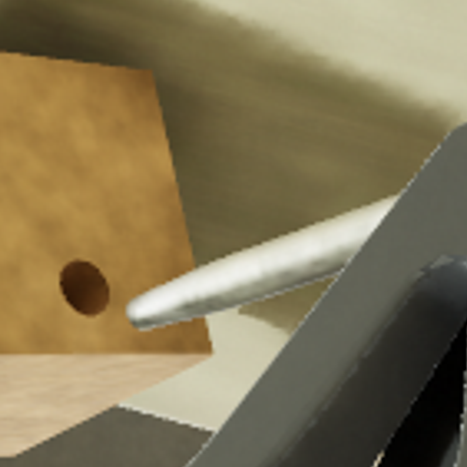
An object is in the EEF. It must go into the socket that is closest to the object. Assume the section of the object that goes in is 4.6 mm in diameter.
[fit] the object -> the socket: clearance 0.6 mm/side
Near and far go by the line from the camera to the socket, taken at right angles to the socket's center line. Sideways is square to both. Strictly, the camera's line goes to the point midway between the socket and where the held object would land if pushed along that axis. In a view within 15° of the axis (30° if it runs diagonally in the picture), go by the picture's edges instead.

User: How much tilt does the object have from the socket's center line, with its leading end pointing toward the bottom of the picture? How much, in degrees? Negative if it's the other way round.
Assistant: -7
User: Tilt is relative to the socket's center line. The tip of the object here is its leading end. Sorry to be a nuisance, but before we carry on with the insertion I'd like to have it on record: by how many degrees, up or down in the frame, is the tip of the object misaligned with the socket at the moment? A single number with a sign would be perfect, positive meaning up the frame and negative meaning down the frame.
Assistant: +7°
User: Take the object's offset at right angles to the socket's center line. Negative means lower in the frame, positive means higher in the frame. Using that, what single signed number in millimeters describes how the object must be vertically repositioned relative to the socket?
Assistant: +4.7 mm
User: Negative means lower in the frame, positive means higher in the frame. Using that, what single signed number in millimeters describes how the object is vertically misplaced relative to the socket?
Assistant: -4.7 mm
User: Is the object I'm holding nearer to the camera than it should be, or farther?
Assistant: It's farther than it should be.
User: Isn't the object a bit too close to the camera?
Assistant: No
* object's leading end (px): (139, 313)
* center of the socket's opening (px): (85, 288)
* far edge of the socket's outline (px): (104, 277)
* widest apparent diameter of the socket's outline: 60 px
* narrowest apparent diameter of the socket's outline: 45 px
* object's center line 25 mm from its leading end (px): (326, 249)
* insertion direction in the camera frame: [-0.59, 0.34, 0.73]
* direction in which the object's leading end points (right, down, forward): [-0.63, 0.23, 0.74]
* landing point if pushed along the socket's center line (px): (128, 320)
